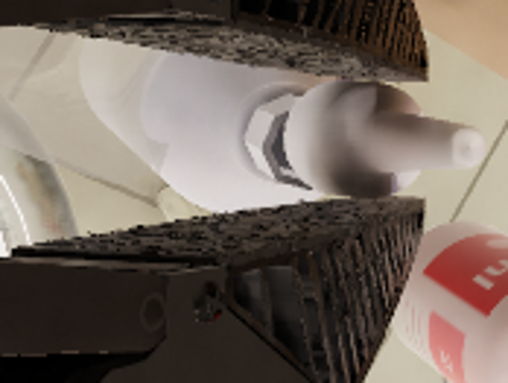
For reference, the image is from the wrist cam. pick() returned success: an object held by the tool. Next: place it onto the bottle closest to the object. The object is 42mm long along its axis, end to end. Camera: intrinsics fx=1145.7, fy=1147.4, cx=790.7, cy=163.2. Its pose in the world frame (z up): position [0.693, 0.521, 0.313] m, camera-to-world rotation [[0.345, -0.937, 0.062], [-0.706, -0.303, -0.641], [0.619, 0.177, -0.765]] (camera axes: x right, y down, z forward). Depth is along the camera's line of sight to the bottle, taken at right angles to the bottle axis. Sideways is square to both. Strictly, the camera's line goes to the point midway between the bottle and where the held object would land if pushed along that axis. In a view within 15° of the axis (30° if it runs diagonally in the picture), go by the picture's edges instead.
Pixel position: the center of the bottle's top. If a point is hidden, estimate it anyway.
(308, 147)
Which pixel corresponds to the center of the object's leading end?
(339, 137)
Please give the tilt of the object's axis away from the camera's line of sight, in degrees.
24
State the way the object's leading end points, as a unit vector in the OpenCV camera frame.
[-0.72, -0.05, 0.70]
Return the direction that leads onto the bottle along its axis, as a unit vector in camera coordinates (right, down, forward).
[-0.62, -0.18, 0.77]
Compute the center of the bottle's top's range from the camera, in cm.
20.8 cm
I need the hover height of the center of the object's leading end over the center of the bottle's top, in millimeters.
1.7
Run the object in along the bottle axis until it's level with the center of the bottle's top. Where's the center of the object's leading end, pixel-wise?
(336, 136)
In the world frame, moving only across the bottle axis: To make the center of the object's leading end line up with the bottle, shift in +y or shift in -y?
+y
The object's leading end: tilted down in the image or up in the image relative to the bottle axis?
Down
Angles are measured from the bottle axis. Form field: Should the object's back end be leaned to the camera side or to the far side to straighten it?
The back end should be leaned 3° to the camera side.
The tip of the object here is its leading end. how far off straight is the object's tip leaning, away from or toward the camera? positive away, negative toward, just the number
-3°
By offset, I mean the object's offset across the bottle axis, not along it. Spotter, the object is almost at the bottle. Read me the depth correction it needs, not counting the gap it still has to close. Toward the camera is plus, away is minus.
+3.1 mm
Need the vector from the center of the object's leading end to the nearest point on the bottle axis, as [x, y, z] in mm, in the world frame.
[-3.2, 3.7, 0.0]
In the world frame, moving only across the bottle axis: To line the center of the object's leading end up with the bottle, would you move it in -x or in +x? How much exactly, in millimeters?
3.2 mm -x
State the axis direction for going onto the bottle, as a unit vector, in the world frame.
[0.00, 0.00, -1.00]
